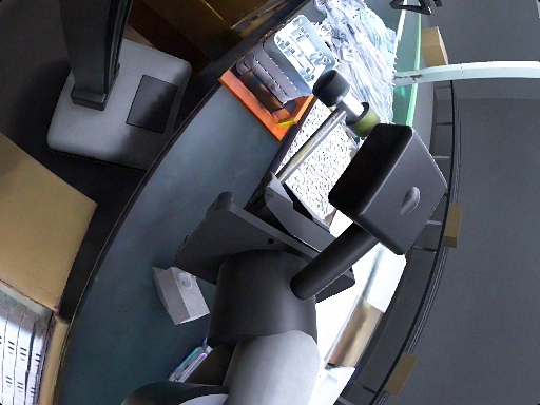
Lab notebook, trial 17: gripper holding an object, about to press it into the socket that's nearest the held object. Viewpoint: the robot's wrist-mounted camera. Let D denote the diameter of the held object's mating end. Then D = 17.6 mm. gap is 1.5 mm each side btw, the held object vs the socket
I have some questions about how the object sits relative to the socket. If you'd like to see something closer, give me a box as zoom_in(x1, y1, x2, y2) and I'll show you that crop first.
zoom_in(150, 220, 260, 330)
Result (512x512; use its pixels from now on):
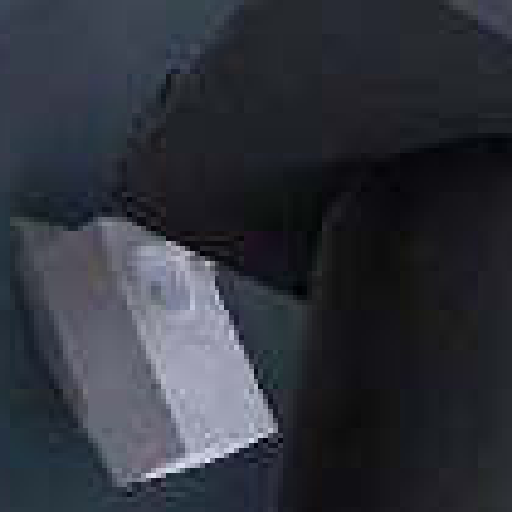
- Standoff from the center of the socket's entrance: 14.2 mm
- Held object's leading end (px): (203, 260)

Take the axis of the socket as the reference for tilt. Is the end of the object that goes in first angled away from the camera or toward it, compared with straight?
away

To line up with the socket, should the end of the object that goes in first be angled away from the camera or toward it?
toward
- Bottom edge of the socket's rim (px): (184, 312)

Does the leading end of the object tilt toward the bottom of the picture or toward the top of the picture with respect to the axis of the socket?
Down

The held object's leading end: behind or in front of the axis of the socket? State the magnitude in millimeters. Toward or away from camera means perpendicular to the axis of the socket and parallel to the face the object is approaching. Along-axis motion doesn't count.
Hard to tell from this view: somewhere between 2.0 mm in front and 8.0 mm behind. I'd look again from closer, or from another side.
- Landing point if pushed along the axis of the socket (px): (165, 281)
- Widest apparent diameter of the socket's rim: 77 px
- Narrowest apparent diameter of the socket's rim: 41 px
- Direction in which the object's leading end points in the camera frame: [-0.63, 0.67, 0.40]
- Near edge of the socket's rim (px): (146, 289)
